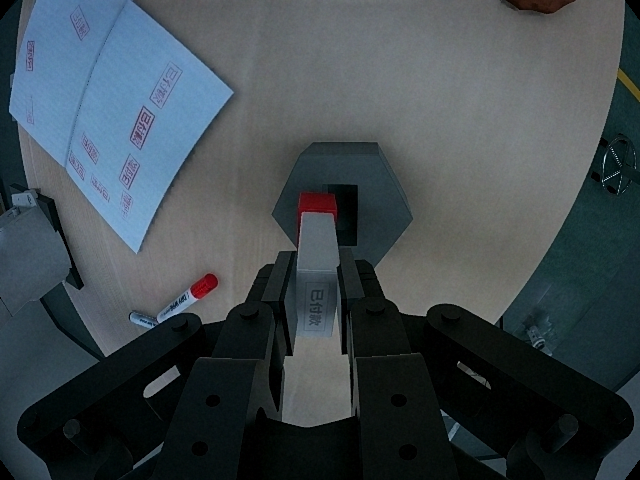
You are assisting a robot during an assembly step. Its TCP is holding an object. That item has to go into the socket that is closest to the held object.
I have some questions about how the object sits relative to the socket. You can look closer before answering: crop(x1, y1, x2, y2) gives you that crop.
crop(210, 130, 400, 320)
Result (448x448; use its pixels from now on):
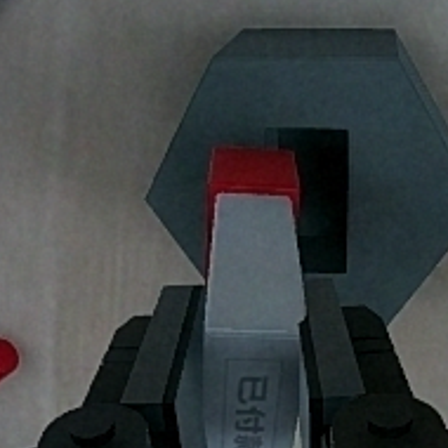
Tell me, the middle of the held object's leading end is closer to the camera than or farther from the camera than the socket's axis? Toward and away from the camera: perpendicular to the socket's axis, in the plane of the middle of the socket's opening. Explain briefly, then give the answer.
Leading end at [248, 221], socket at [307, 204]
Gap along the axis ≈ 5.8 mm
Pushed straight in, it lands at [252, 210]
Its miss has a component of 22.6 px farther from the camera
Scale that way ≈ 3.61 px/mm
Offset = 22.6 / 3.61 = 6.3 mm
Answer: farther
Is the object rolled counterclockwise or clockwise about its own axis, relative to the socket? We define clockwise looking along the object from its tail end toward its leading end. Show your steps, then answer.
Across its leading end, its midline runs from [210, 219] to [286, 223]
Matched to the socket, that would run from [210, 223] to [286, 218]
So it's rolled about 7° clockwise
Answer: clockwise
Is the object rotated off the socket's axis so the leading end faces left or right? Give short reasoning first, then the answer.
Leading end at [248, 221]
50 mm back along its center line: [249, 355]
If it were straight, that would be at [195, 353]
The difference has a component of 52.3 px right
At about 5.76 px/mm, that's 52.3 / 5.76 = 9.1 mm
Its tail end leans asin(9.1 / 50) = 10° that way, so its leading end points left
Answer: left
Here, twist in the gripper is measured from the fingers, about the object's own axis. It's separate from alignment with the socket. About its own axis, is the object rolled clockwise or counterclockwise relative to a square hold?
clockwise
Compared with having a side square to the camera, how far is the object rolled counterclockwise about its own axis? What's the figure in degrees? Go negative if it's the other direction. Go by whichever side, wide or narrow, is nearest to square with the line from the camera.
-4
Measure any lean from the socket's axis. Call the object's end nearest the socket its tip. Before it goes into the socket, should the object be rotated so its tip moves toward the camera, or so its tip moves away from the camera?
It should be rotated so its tip moves toward the camera.
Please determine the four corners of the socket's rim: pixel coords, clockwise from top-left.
[263, 127], [348, 128], [346, 274], [271, 271]
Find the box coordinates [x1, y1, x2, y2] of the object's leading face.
[208, 145, 293, 288]
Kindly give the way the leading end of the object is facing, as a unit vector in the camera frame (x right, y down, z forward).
[-0.02, -0.51, 0.86]
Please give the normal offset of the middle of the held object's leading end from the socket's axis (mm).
13.8 mm
